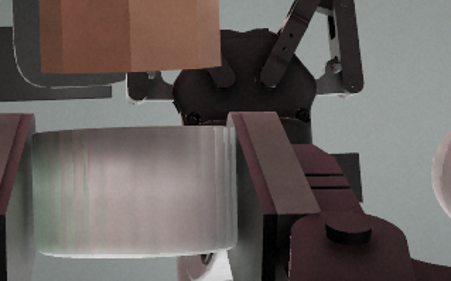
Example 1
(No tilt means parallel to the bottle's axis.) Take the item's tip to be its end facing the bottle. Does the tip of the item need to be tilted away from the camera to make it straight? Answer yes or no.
no
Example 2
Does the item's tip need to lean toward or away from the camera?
It needs to lean toward the camera.
